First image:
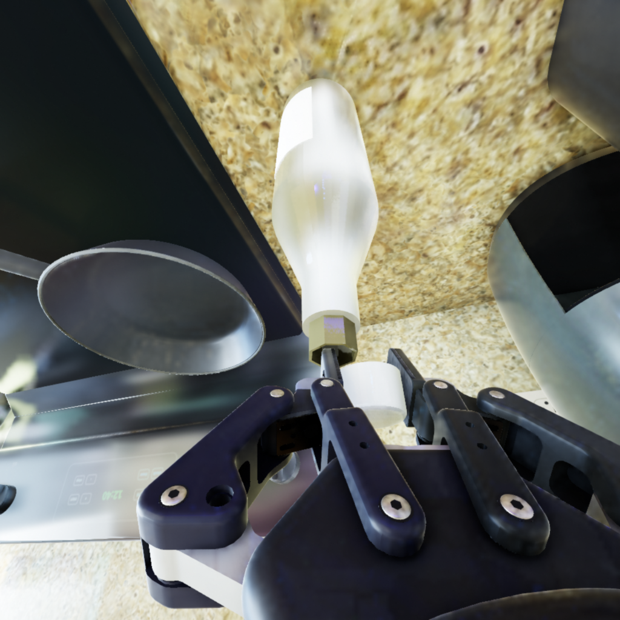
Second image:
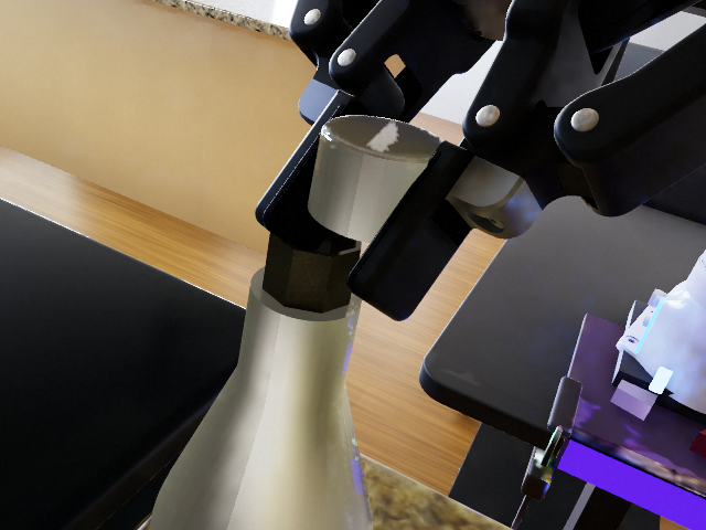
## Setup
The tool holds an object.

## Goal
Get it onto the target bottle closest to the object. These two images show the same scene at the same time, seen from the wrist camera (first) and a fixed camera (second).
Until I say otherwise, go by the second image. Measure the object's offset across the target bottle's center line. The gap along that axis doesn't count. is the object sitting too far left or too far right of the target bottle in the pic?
too far right
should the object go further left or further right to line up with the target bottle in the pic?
further left
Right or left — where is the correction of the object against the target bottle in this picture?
Left
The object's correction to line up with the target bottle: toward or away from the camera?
Away
